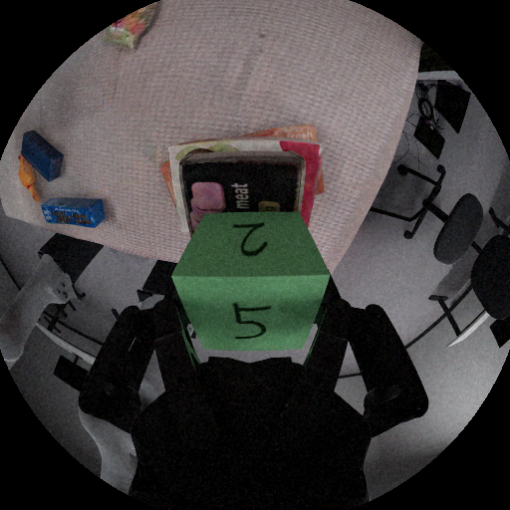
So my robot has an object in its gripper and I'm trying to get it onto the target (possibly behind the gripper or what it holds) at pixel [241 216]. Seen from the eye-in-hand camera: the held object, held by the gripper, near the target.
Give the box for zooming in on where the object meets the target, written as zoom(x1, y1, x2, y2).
zoom(120, 100, 380, 360)
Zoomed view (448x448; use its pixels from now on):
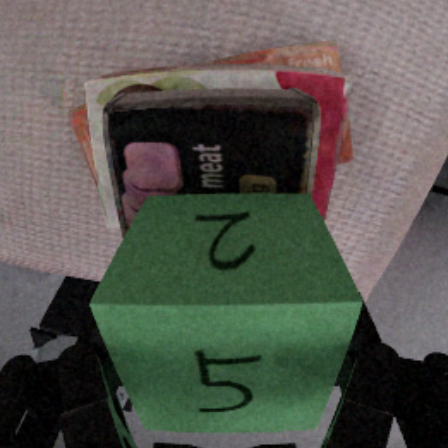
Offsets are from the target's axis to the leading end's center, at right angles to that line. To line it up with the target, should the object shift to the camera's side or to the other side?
the camera's side
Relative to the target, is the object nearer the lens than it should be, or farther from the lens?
Farther
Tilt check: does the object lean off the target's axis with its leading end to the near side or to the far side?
far side
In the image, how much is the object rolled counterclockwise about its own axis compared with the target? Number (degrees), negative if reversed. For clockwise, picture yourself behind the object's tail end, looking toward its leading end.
+0.5
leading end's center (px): x=229, y=261
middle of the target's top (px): x=210, y=201
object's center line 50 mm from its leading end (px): x=228, y=341
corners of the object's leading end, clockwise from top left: x=147, y=195, x=309, y=193, x=294, y=313, x=167, y=314
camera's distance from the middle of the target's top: 14.3 cm
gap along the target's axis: 6 mm
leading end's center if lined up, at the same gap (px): x=209, y=208
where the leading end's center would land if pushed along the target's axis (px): x=230, y=253
